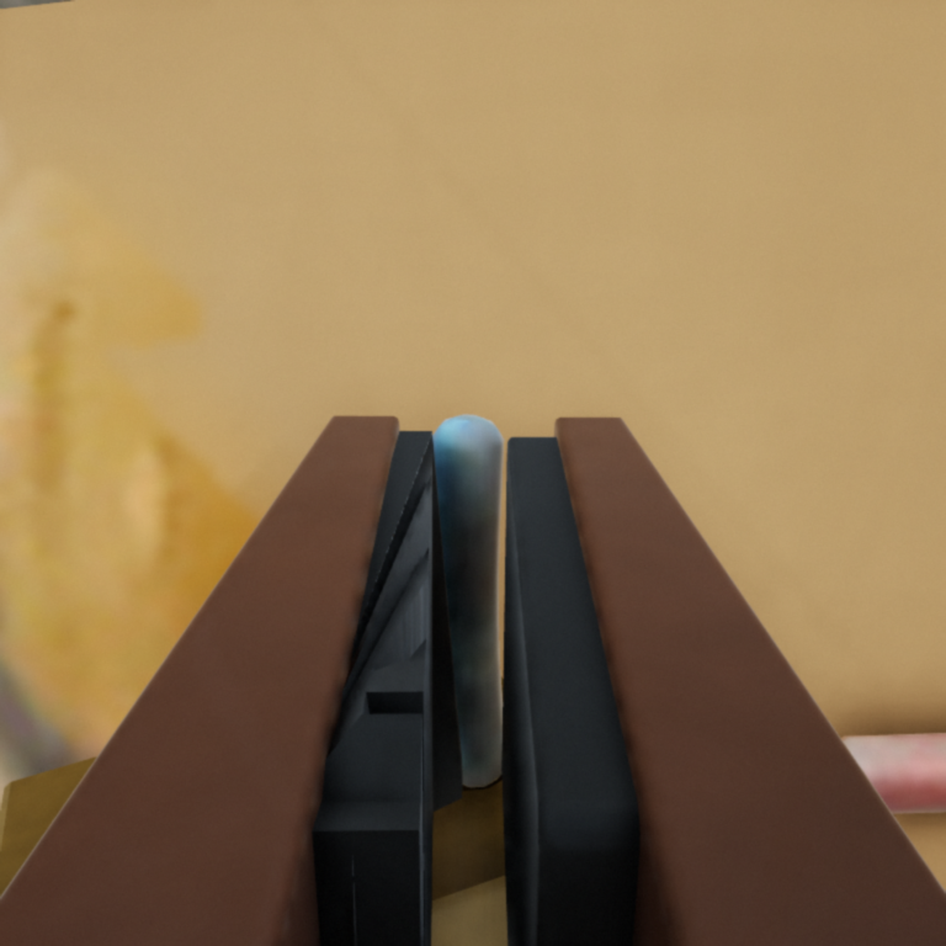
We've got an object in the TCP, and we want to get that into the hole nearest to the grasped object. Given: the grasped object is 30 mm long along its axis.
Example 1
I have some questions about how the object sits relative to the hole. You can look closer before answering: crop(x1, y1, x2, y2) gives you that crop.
crop(250, 440, 720, 910)
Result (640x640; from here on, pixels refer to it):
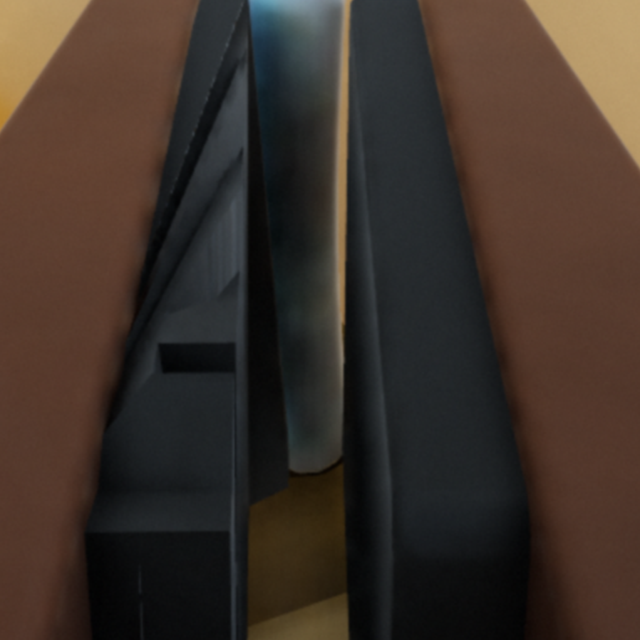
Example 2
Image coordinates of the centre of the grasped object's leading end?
(308, 457)
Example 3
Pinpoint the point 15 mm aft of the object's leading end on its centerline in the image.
(302, 238)
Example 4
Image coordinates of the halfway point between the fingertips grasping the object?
(307, 233)
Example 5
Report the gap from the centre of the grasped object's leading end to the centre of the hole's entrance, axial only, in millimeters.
2
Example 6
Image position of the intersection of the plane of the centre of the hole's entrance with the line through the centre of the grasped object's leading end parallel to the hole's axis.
(311, 477)
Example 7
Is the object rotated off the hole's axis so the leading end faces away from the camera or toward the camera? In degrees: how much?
2° away
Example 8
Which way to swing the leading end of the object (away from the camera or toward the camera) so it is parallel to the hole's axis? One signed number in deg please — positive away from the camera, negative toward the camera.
-2
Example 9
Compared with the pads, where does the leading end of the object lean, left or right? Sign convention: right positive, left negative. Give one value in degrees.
1
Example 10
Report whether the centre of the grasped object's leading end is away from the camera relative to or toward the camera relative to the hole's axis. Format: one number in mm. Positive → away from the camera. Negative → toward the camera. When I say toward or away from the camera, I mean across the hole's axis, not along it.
-3
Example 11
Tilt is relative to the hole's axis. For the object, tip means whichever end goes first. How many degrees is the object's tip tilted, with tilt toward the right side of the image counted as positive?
-6°
